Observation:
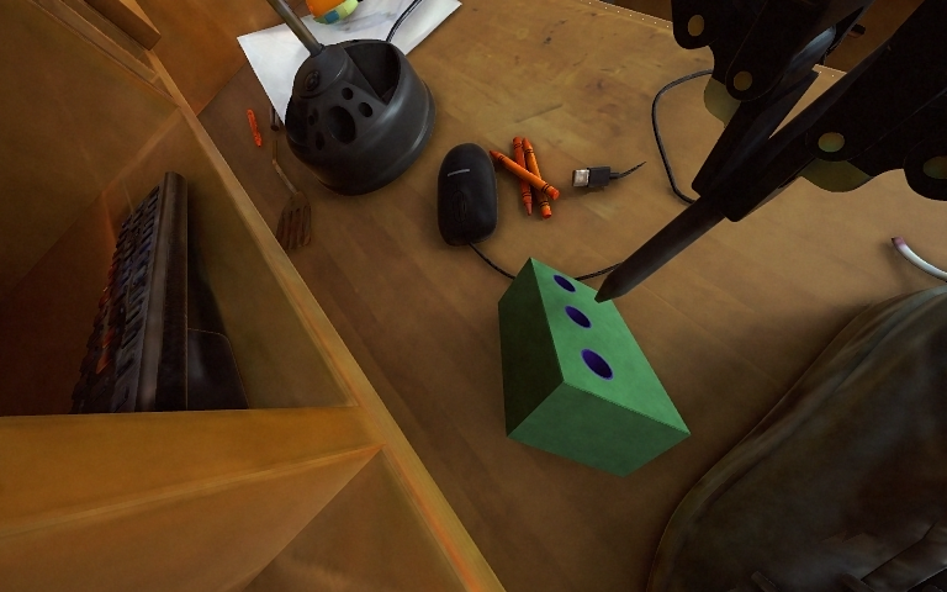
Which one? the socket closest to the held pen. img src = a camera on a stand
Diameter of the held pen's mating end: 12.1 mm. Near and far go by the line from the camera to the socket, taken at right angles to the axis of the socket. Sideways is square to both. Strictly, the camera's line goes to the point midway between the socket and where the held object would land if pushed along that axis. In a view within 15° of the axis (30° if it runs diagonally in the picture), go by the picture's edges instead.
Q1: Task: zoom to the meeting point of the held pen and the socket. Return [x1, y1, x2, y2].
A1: [510, 190, 680, 360]
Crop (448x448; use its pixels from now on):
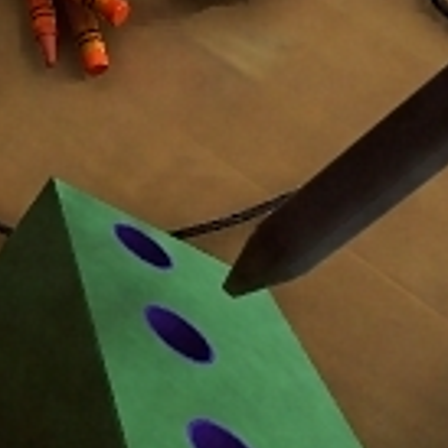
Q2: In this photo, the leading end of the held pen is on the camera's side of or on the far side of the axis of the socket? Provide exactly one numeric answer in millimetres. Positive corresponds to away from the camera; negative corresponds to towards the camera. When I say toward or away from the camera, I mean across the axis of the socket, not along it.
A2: -9.3
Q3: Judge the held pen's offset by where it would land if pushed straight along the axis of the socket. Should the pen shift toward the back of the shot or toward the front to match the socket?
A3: Toward the back
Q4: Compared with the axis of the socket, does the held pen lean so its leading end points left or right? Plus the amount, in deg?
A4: left, 8.3°
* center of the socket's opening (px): (179, 334)
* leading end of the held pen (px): (226, 293)
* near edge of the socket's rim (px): (169, 344)
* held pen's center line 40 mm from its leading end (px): (421, 137)
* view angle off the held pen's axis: 73.3°
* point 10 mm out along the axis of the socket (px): (211, 299)
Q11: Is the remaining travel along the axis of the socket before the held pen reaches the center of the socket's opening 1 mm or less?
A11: no
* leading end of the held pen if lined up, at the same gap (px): (231, 277)
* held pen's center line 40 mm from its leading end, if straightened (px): (391, 114)
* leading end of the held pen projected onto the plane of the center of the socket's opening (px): (172, 352)
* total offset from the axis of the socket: 9.4 mm
